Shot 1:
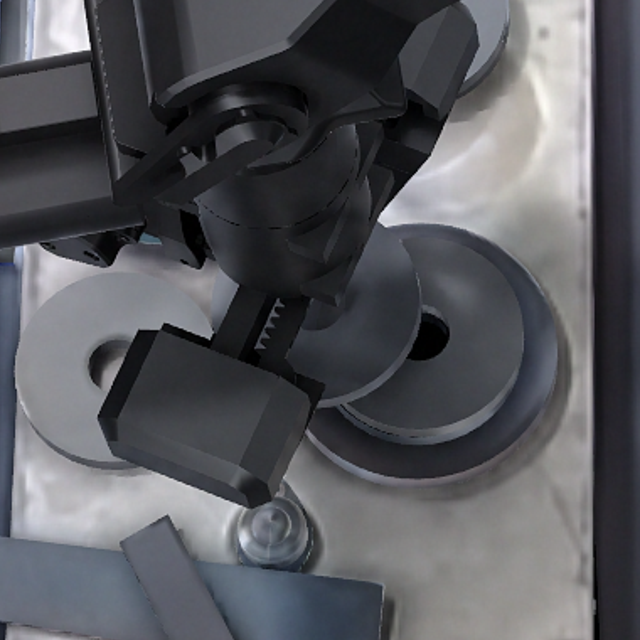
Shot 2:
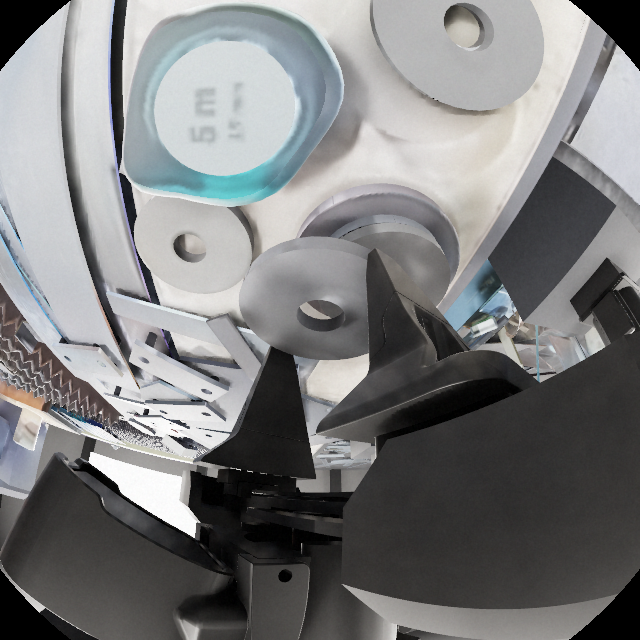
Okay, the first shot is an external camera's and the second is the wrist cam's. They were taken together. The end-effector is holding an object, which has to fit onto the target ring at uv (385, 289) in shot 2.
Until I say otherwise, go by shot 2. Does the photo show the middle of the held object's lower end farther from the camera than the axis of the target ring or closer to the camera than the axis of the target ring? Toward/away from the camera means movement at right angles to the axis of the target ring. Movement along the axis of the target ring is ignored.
Closer
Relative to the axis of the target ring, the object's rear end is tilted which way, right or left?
Left
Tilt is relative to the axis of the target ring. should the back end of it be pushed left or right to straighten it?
right
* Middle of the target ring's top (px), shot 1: (419, 332)
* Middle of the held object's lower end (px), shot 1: (318, 310)
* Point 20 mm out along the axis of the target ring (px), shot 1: (416, 311)
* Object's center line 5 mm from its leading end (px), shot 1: (316, 304)
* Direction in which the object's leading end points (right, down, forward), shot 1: [0.11, 0.35, 0.93]
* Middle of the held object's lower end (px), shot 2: (322, 304)
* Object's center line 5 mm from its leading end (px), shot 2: (321, 312)
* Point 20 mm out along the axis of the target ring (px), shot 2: (391, 318)
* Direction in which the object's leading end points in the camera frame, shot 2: [0.08, -0.77, 0.63]
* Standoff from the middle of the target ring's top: 18.3 mm
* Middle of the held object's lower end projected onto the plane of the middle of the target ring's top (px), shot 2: (321, 277)
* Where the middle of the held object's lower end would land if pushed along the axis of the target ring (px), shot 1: (321, 329)
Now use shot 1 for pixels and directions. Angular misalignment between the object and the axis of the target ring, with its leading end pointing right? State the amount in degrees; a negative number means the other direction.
4.8
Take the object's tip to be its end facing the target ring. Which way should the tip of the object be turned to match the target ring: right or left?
Left
